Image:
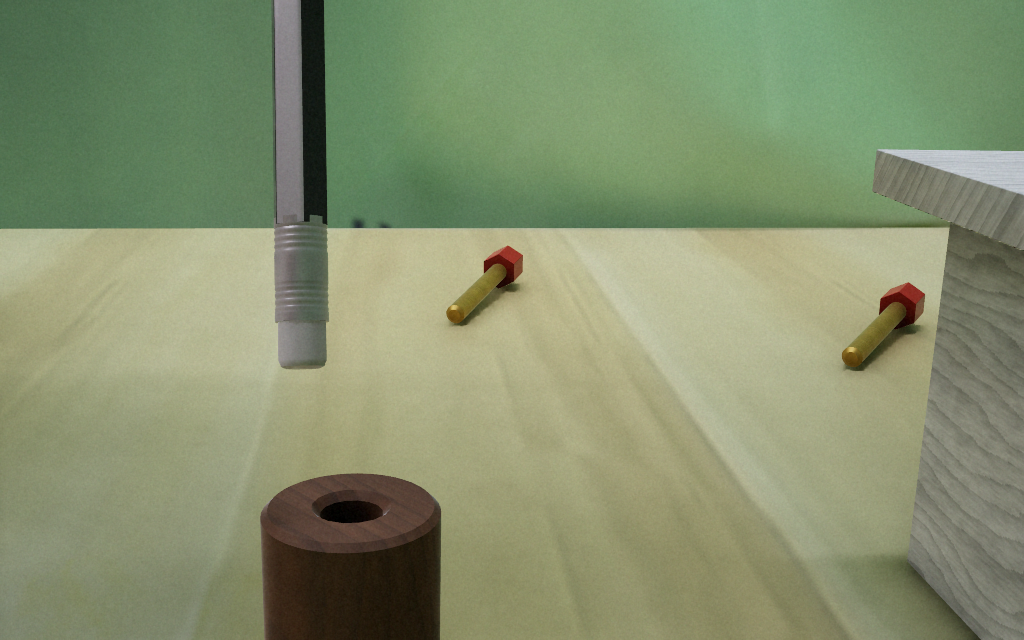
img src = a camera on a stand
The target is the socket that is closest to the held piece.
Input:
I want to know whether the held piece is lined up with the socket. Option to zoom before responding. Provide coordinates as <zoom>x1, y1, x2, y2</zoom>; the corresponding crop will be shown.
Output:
<zoom>0, 100, 540, 640</zoom>
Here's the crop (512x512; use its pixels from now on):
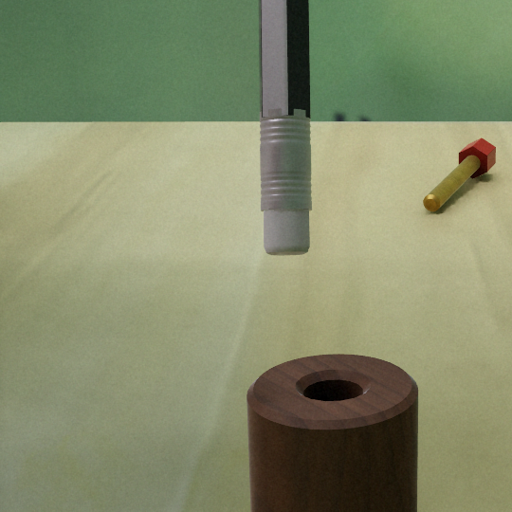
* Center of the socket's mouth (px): (333, 384)
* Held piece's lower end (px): (287, 254)
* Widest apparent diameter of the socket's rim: 68 px
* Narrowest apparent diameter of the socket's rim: 28 px
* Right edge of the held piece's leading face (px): (310, 254)
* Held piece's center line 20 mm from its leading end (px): (285, 119)
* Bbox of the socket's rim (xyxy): [299, 371, 366, 399]
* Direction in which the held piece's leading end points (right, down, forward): [0.03, 1.00, -0.08]
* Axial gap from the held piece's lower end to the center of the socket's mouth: 21.2 mm
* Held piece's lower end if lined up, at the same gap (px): (331, 252)
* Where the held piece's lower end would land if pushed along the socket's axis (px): (290, 388)
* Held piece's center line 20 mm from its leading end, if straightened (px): (283, 120)

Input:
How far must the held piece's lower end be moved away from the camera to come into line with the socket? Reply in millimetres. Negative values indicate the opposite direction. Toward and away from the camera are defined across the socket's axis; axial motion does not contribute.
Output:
0.6

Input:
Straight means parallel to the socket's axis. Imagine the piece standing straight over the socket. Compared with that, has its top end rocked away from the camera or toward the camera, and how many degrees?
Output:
Away from the camera, 20 degrees.

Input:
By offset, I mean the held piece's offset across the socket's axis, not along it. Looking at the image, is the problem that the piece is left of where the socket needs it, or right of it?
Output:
It's left of it.
